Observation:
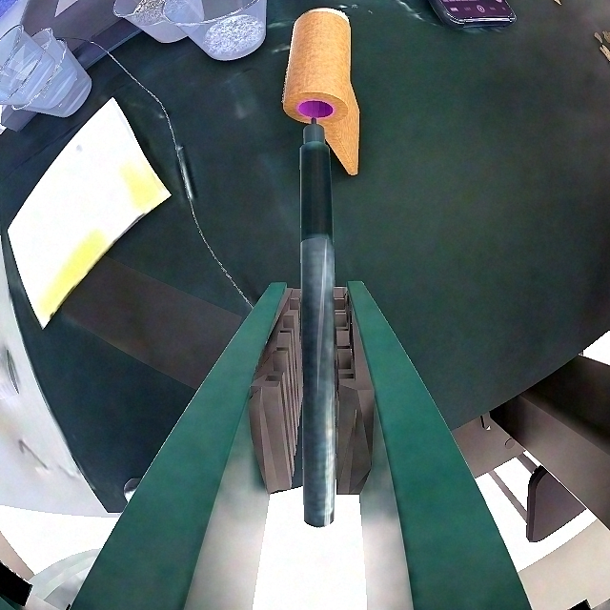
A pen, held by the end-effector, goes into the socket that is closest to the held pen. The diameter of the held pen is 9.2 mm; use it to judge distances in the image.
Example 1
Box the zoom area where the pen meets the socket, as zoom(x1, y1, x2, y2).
zoom(230, 60, 390, 220)
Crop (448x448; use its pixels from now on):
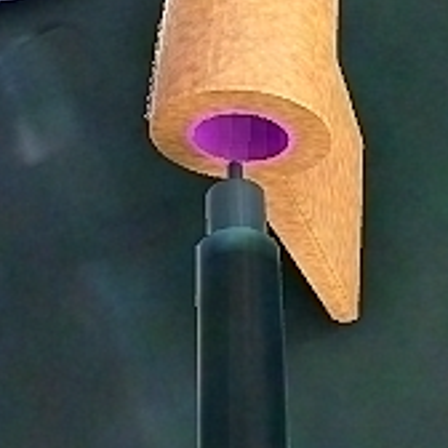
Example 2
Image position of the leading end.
(234, 162)
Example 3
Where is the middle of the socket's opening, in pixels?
(241, 138)
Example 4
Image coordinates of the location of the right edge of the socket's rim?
(289, 142)
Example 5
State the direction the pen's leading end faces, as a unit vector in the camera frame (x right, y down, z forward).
[-0.01, -0.99, 0.12]
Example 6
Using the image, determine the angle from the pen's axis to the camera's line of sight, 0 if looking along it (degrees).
47.6 degrees
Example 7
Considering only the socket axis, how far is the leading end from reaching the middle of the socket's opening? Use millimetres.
4 mm
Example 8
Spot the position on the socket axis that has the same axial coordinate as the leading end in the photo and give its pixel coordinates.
(239, 163)
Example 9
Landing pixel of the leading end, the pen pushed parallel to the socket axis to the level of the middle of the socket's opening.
(236, 138)
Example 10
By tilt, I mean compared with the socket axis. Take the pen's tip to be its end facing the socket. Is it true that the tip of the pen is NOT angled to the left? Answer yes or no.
no
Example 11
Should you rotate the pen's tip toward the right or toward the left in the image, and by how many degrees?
Toward the right, 4.5°
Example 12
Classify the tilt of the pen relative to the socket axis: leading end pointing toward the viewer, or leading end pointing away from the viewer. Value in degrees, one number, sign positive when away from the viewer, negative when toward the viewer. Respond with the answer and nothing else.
12.4
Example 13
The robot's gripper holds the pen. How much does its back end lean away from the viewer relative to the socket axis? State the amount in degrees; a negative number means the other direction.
-12.4
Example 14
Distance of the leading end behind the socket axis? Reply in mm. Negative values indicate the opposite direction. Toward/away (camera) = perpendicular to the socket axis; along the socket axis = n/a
0
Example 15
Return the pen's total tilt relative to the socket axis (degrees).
13.2 degrees
